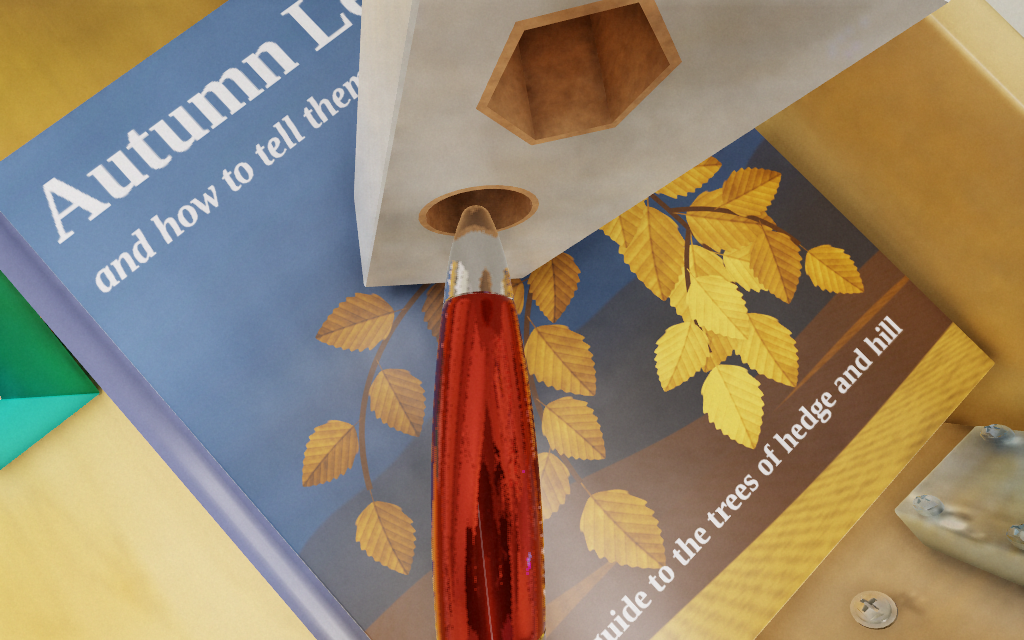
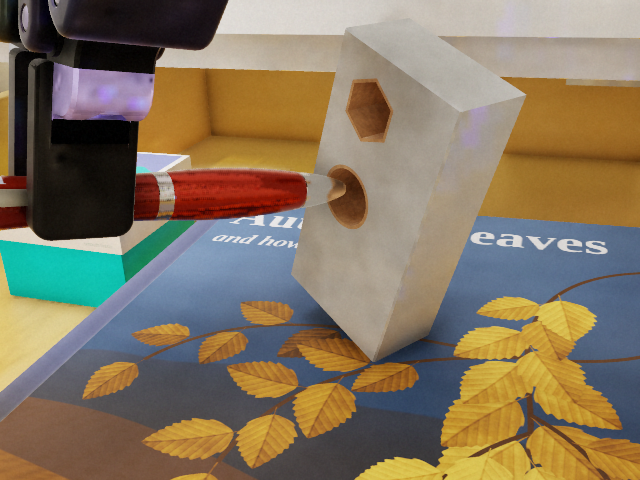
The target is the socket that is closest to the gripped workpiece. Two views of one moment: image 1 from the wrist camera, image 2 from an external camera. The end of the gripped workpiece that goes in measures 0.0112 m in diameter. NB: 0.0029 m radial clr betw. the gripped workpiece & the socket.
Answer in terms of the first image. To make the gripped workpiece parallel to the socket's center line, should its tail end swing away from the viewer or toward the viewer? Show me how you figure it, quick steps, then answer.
Leading end at [475, 211]
50 mm back along its center line: [490, 596]
If it were straight, that would be at [528, 559]
The difference has a component of 39.1 px toward the viewer
At about 4.29 px/mm, that's 39.1 / 4.29 = 9.1 mm
Its tail end leans asin(9.1 / 50) = 10° that way, so its leading end points away from the viewer
Answer: away

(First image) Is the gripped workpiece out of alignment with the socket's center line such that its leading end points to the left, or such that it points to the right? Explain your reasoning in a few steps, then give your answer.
Leading end at [475, 211]
50 mm back along its center line: [490, 596]
If it were straight, that would be at [528, 559]
The difference has a component of 39.1 px to the left
At about 8.07 px/mm, that's 39.1 / 8.07 = 4.8 mm
Its tail end leans asin(4.8 / 50) = 6° that way, so its leading end points to the right
Answer: right

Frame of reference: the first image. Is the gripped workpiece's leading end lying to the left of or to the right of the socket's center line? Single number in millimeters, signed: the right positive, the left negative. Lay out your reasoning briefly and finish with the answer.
Leading end at [475, 211], socket at [479, 214]
Gap along the axis ≈ 0.6 mm
Pushed straight in, it lands at [475, 207]
Its miss has a component of 3.6 px to the left
Scale that way ≈ 6.46 px/mm
Offset = 3.6 / 6.46 = 0.6 mm
Answer: -0.6

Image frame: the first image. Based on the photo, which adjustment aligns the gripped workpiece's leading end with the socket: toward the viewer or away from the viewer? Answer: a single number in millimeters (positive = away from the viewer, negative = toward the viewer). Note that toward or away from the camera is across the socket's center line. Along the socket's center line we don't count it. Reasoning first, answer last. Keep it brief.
The first image: leading end at [475, 211], socket at [479, 214]
The second image: leading end at [342, 188], socket at [345, 197]
Let g be the gap along the axis, d the offset away from the first image's camera, and s the offset to the right in the first image
s ≈ -0.6 mm
In the first image it looks -0.5 mm out along the axis: 0.92 g + 0.38 d = -0.5
In the second image it looks -2.6 mm across the axis (down is positive): 0.91 d + 0.42 s = -2.6
Solving: g = 0.5 mm, d = -2.6 mm
Answer: +2.6
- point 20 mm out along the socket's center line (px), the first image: [498, 338]
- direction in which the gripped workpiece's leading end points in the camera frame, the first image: [-0.06, -0.95, 0.30]
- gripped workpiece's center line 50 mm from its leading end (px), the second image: [177, 195]
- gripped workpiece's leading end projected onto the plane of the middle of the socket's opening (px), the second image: [344, 187]
